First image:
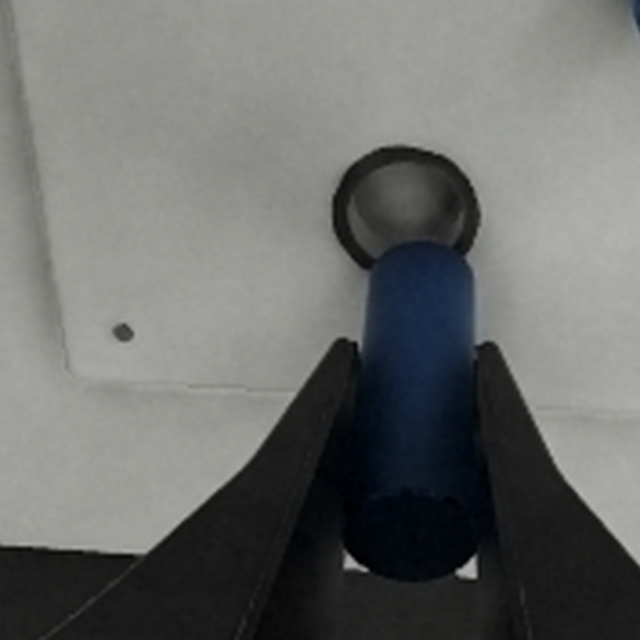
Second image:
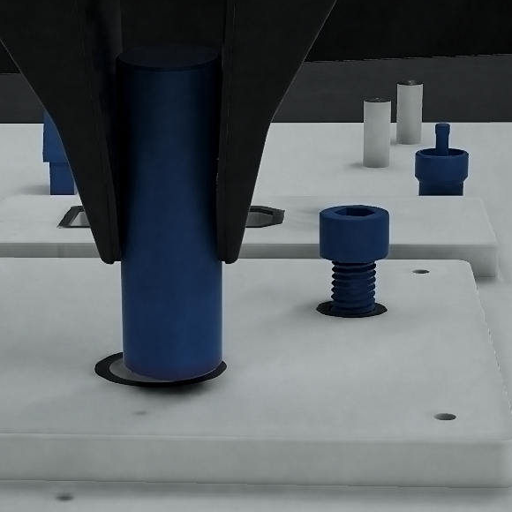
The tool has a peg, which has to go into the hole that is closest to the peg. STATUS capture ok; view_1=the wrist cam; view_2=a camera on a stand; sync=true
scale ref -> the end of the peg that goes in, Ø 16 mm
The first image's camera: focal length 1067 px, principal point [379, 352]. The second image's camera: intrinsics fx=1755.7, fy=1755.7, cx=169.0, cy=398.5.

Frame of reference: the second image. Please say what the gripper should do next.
Tilt the peg's rear end 6 degrees away from the viewer, pivoting on its leading end. Shift the peg 2.0 mm to the left and 9.3 mm away from the viewer. Then slide it straight in.
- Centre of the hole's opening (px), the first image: [405, 216]
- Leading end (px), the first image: [421, 283]
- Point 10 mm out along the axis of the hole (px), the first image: [402, 247]
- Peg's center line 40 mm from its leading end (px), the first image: [409, 475]
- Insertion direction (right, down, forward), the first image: [0.07, -0.54, 0.84]
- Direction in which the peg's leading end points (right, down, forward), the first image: [0.07, -0.63, 0.77]
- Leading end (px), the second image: [172, 361]
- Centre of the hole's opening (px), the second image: [160, 366]
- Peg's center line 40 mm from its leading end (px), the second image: [167, 119]
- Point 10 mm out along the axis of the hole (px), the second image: [159, 309]
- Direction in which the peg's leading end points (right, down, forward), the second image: [0.02, 0.91, 0.42]
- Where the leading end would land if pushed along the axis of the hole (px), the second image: [173, 383]
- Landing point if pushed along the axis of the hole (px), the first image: [422, 272]
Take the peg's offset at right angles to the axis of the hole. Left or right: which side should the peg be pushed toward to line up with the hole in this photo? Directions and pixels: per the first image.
left
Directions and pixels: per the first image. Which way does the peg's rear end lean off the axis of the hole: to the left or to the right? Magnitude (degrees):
Right, 1 degree
